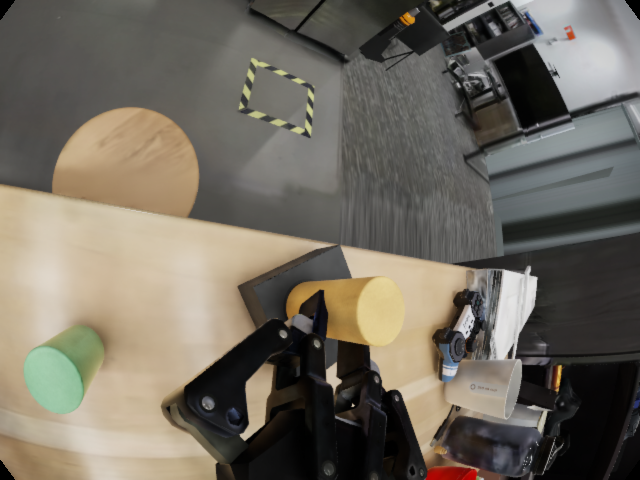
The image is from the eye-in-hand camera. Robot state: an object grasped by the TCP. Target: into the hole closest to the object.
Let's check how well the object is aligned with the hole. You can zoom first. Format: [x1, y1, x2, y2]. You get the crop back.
[220, 220, 420, 420]
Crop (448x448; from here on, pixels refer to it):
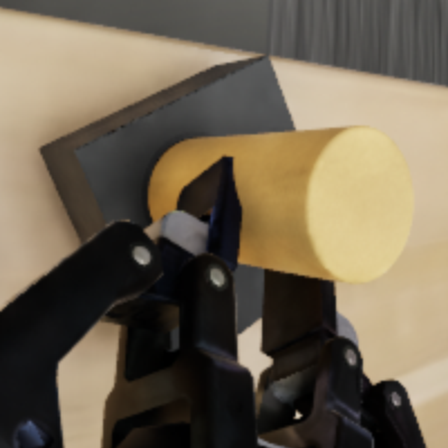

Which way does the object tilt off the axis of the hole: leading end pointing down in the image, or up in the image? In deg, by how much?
Down, 1°

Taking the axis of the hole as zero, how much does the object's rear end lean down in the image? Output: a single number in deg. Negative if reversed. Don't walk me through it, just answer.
-1

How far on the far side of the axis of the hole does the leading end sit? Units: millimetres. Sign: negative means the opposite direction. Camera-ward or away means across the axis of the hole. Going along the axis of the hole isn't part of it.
-4.3
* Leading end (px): (197, 194)
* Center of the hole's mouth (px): (197, 193)
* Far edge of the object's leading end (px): (243, 199)
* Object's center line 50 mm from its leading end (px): (299, 202)
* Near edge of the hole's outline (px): (147, 187)
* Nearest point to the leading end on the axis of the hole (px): (208, 194)
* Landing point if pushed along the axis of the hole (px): (187, 193)
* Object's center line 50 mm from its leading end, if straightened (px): (299, 205)
